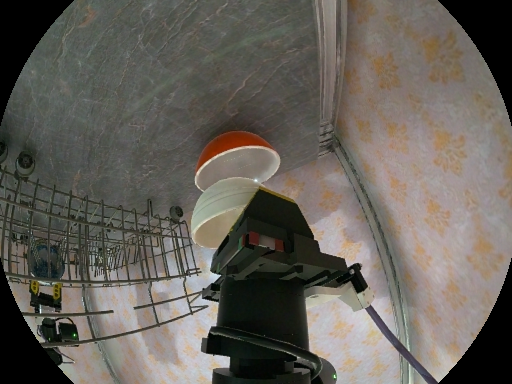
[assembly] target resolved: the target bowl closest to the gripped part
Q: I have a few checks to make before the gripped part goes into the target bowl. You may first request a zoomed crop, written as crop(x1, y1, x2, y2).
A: crop(100, 70, 300, 270)
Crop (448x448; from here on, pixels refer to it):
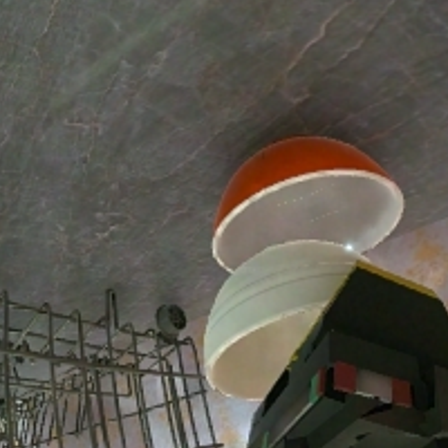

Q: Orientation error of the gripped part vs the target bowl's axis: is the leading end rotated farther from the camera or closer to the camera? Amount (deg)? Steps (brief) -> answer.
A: If it were straight, the gripped part would be seen about 66° from end-on
It's seen about 55° from end-on
Its tail end leans 66 - 55 = 11° closer to the camera, so its leading end points farther from the camera
So: Farther, 11 deg

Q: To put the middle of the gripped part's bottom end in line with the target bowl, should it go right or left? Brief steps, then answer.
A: Leading end at (288, 266), target bowl at (311, 235)
Gap along the axis ≈ 10.9 mm
Pushed straight in, it lands at (283, 250)
Its miss has a component of 30.9 px left
Scale that way ≈ 1.65 px/mm
Offset = 30.9 / 1.65 = 18.7 mm
So: Right
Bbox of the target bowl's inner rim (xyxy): [218, 176, 398, 277]
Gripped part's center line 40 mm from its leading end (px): (303, 323)
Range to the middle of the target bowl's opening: 24.3 cm
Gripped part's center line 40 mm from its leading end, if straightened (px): (304, 328)
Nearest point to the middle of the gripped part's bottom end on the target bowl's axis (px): (316, 251)
